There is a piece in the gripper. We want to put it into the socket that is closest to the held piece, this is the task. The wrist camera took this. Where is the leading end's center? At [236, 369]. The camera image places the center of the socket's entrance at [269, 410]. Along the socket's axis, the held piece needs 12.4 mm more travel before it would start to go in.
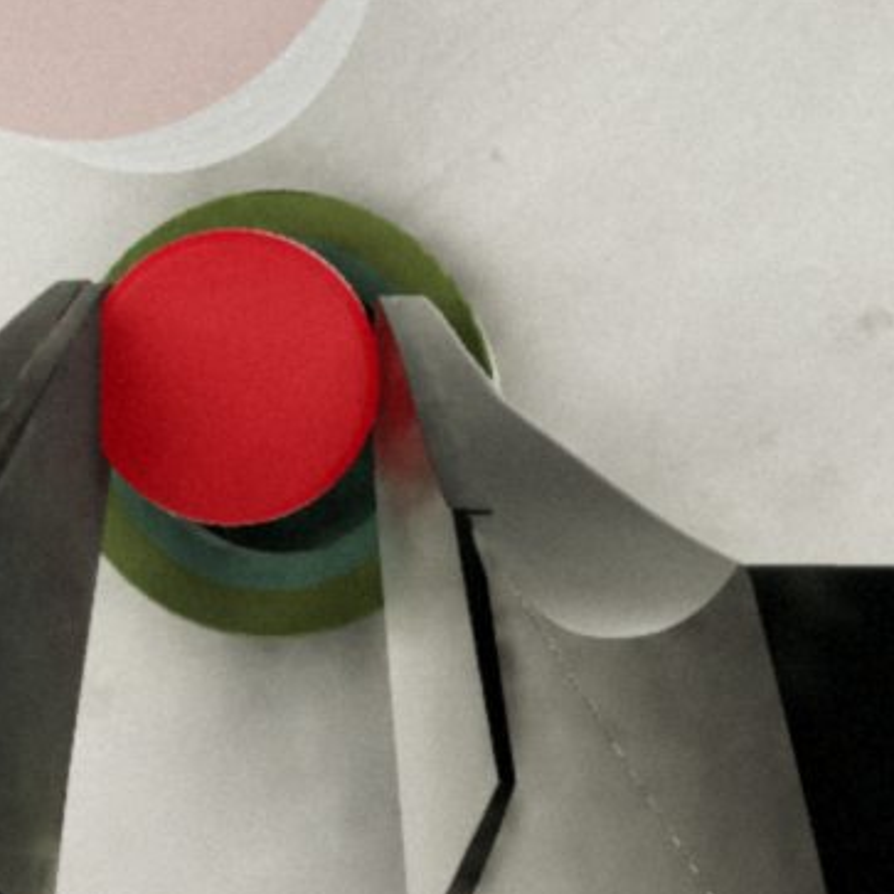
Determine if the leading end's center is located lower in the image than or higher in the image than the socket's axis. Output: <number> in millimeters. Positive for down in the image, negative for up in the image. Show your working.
Leading end at [236, 369], socket at [269, 410]
Gap along the axis ≈ 12.4 mm
Pushed straight in, it lands at [259, 375]
Its miss has a component of 34.9 px up in the image
Scale that way ≈ 8.36 px/mm
Offset = 34.9 / 8.36 = 4.2 mm
Answer: -4.2
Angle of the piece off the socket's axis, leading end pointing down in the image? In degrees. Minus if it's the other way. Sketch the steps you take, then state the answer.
Leading end at [236, 369]
10 mm back along its center line: [231, 378]
If it were straight, that would be at [214, 364]
The difference has a component of 14.0 px down in the image
At about 9.6 px/mm, that's 14.0 / 9.6 = 1.5 mm
Its rear end leans asin(1.5 / 10) = 9° that way, so its leading end points up in the image
Answer: -9
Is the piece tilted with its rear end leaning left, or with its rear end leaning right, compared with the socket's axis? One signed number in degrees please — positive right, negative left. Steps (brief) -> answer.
Leading end at [236, 369]
10 mm back along its center line: [231, 378]
If it were straight, that would be at [214, 364]
The difference has a component of 16.7 px right
At about 9.37 px/mm, that's 16.7 / 9.37 = 1.8 mm
Its rear end leans asin(1.8 / 10) = 10° that way, so its leading end points left
Answer: +10
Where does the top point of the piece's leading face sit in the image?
[236, 228]
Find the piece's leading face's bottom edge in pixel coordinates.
[235, 510]
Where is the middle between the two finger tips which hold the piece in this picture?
[230, 279]
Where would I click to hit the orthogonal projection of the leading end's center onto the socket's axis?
[247, 407]
